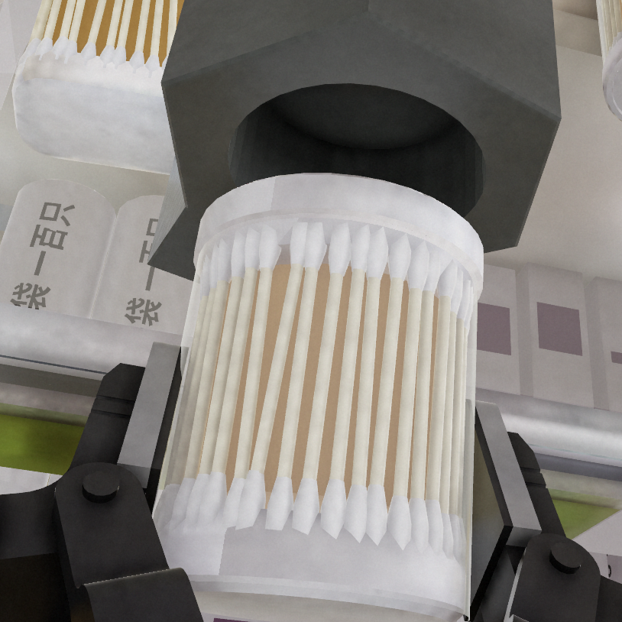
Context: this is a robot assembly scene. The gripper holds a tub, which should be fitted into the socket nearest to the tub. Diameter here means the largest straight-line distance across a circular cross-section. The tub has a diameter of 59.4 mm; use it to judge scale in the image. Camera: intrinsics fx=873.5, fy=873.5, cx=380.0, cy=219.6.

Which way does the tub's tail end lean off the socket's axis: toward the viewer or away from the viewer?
away
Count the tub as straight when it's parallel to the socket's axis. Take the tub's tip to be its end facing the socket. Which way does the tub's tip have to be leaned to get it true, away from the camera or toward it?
Away
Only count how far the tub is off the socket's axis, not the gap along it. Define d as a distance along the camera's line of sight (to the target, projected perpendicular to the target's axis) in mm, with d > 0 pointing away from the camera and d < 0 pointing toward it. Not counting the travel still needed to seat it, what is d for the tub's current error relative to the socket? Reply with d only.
-6.6
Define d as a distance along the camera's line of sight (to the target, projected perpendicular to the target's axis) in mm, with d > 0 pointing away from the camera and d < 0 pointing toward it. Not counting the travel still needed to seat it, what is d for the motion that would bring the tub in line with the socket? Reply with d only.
6.6
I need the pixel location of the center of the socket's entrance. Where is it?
(356, 174)
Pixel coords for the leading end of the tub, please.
(342, 246)
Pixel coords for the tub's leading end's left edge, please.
(200, 231)
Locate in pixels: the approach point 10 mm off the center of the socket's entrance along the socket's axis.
(353, 209)
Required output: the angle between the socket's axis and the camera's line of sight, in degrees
52°
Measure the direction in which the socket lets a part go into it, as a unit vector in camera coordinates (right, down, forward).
[0.06, -0.81, 0.58]
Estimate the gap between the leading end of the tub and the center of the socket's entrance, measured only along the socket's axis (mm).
24.8 mm
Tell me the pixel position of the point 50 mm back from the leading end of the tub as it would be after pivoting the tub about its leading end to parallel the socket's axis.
(317, 479)
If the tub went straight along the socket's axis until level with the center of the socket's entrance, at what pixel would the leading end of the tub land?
(351, 156)
